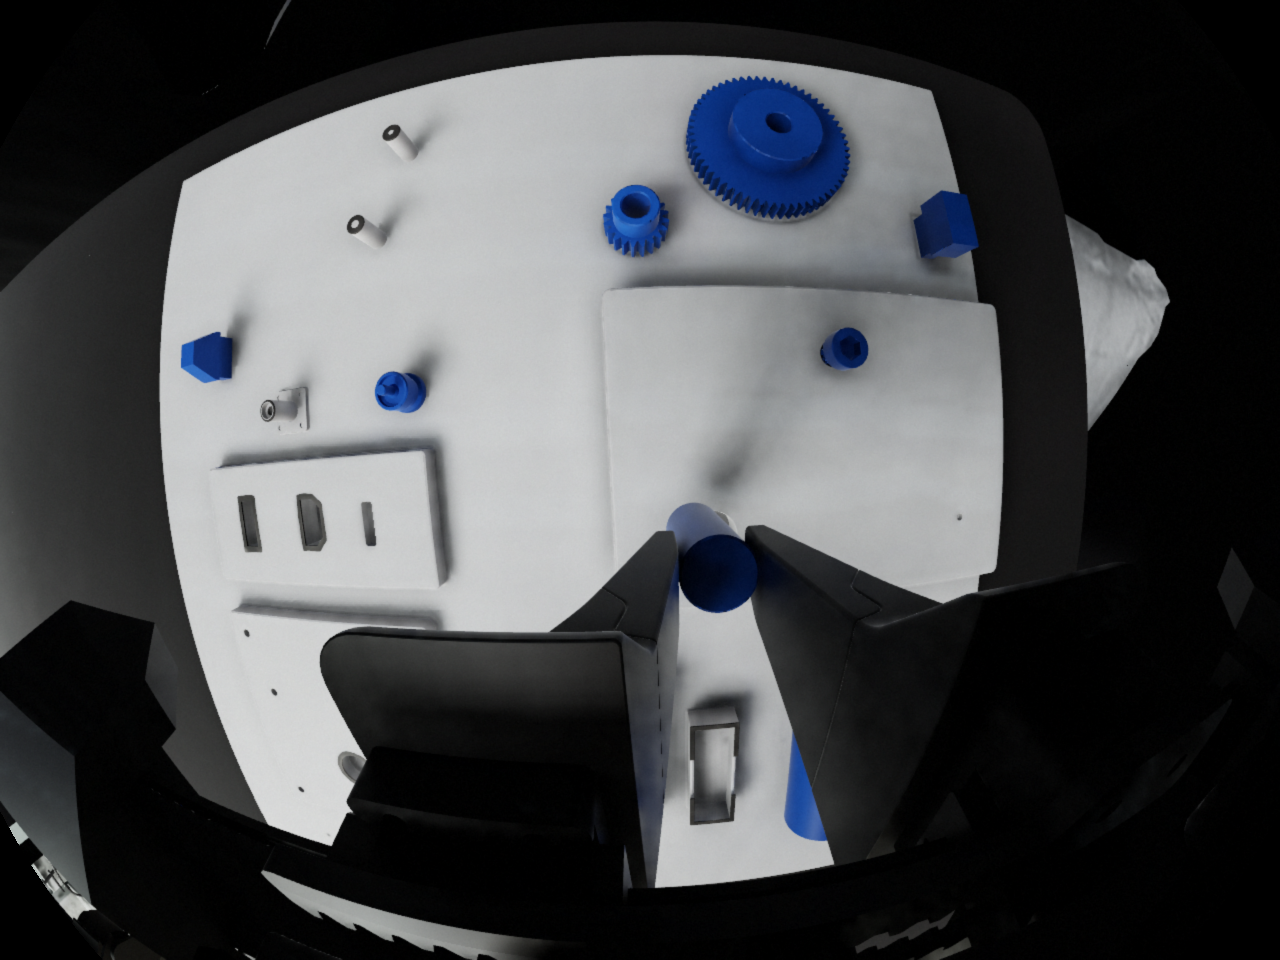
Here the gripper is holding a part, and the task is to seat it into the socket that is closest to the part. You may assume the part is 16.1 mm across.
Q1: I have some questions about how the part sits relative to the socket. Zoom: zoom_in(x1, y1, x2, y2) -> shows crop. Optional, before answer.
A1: zoom_in(600, 460, 760, 620)
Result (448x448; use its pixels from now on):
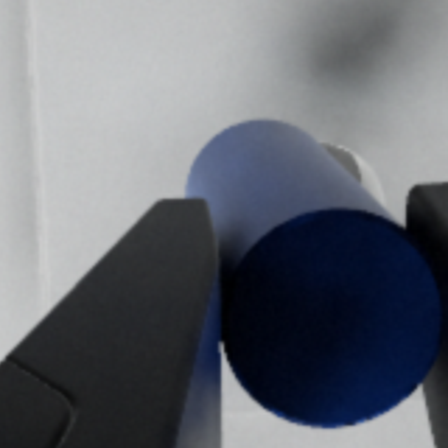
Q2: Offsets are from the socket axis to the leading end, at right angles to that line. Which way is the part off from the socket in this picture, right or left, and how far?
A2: Left, 7.5 mm
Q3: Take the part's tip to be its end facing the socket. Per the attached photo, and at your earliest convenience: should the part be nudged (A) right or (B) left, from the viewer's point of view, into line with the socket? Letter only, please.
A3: A
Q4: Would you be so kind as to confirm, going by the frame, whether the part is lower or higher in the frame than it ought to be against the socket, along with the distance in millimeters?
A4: Higher, 5.3 mm
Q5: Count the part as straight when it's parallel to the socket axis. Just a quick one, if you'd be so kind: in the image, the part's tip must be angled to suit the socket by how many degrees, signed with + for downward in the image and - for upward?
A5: -1.5°
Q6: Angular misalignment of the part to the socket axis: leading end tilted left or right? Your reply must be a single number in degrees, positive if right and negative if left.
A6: 0.3
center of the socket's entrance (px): (312, 214)
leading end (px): (261, 194)
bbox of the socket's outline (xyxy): [240, 142, 382, 284]
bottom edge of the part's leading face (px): (260, 269)
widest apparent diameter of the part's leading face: 154 px
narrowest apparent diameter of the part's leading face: 149 px
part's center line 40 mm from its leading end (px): (316, 289)
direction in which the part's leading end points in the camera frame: [0.00, -0.08, 1.00]
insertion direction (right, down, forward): [0.00, -0.11, 0.99]
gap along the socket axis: 13.5 mm
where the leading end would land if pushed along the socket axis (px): (248, 170)
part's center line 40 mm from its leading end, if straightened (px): (318, 302)
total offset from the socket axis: 9.1 mm
